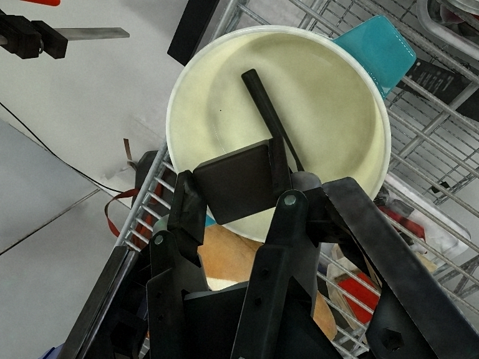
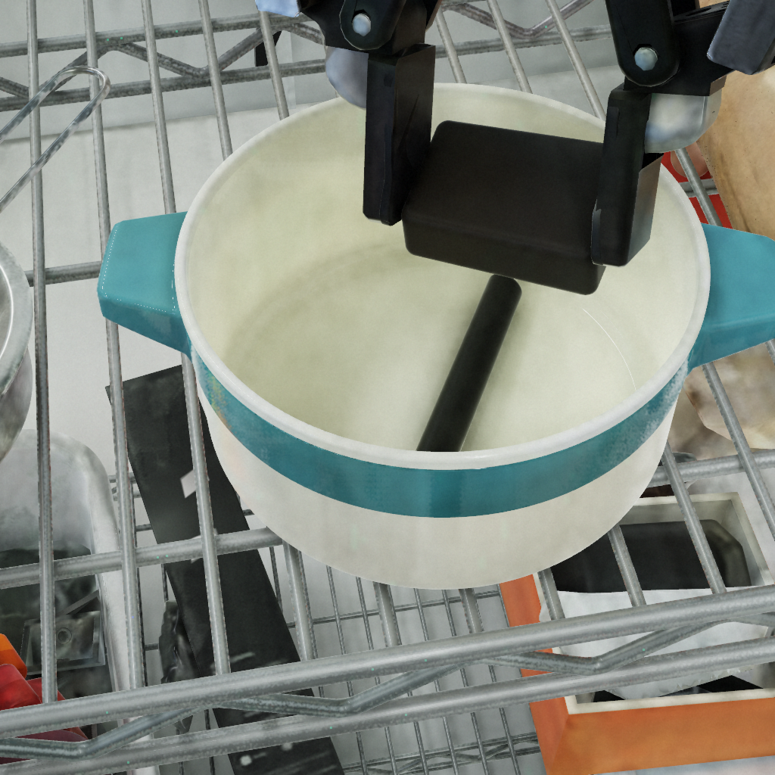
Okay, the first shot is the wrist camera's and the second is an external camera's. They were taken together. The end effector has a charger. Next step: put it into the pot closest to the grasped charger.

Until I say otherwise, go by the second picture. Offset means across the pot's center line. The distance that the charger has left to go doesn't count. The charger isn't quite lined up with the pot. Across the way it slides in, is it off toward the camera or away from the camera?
away
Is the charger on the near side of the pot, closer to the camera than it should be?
No
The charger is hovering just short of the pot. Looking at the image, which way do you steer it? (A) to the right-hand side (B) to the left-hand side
B
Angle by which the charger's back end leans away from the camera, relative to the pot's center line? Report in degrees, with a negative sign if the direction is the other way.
-1
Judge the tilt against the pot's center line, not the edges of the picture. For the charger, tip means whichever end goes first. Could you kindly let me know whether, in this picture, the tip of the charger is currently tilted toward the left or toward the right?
The tip is tilted toward the right.
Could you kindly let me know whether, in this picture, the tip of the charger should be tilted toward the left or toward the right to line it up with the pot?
The tip should be tilted toward the left.
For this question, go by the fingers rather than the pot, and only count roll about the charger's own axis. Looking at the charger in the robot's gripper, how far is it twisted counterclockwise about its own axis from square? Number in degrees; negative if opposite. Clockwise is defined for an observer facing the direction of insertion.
+1
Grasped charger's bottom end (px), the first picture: x=246, y=177
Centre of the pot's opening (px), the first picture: x=265, y=152
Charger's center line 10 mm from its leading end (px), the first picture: x=241, y=184
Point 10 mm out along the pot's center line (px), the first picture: x=260, y=159
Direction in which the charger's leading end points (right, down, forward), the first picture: [0.27, -0.37, 0.89]
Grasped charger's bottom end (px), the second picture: x=517, y=225
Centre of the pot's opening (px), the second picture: x=442, y=248
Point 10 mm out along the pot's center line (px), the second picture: x=443, y=216
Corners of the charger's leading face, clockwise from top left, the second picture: x=448, y=158, x=637, y=194, x=594, y=300, x=395, y=258
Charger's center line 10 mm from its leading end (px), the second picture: x=516, y=193
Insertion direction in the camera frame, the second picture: [0.01, 0.65, 0.76]
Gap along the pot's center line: 4.5 mm
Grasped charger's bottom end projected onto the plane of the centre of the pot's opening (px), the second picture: x=516, y=239
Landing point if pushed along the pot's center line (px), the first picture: x=248, y=174
